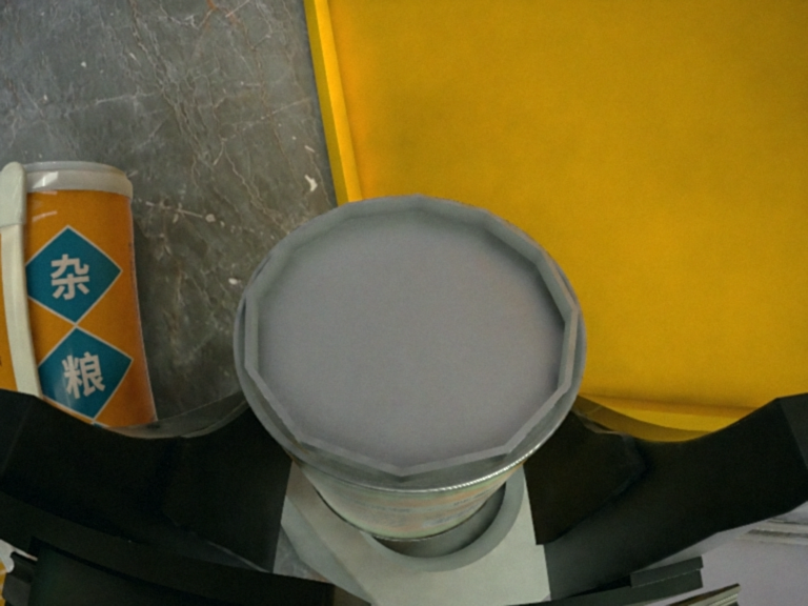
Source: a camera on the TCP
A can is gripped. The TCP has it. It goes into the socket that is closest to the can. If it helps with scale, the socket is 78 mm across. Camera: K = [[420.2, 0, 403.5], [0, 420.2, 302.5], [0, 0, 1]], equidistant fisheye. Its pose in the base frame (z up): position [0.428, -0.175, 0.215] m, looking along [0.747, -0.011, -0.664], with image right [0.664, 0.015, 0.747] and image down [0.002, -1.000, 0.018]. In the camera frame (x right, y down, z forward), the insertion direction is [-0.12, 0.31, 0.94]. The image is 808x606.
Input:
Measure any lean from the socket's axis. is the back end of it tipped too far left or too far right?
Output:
left
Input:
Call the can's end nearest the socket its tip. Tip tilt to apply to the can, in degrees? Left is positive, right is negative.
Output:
+6°
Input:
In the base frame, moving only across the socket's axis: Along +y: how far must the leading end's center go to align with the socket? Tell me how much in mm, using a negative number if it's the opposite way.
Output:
-21
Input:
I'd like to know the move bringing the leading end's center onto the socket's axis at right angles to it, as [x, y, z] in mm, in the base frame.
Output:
[8.3, -20.9, 16.6]
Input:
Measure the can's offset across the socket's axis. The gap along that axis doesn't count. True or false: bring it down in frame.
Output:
True
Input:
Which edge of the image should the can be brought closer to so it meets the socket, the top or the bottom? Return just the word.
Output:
bottom
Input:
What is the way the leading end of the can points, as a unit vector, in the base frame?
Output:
[0.59, -0.62, -0.53]
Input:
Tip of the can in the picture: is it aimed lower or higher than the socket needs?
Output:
lower
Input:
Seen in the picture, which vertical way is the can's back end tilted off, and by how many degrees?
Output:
Up, 19°
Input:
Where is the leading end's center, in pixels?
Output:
(405, 439)
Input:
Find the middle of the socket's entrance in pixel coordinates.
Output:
(440, 487)
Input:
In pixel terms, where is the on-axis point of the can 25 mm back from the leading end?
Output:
(406, 414)
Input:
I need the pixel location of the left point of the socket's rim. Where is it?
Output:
(348, 488)
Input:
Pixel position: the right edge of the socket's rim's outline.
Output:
(524, 481)
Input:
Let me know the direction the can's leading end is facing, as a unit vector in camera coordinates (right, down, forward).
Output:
[-0.01, 0.61, 0.79]
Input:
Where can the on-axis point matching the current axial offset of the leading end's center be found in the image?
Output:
(451, 494)
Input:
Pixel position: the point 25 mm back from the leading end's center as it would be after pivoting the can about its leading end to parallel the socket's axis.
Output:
(415, 440)
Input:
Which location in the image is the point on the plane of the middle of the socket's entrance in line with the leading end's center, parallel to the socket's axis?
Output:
(399, 439)
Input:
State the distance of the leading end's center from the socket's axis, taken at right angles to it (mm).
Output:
28
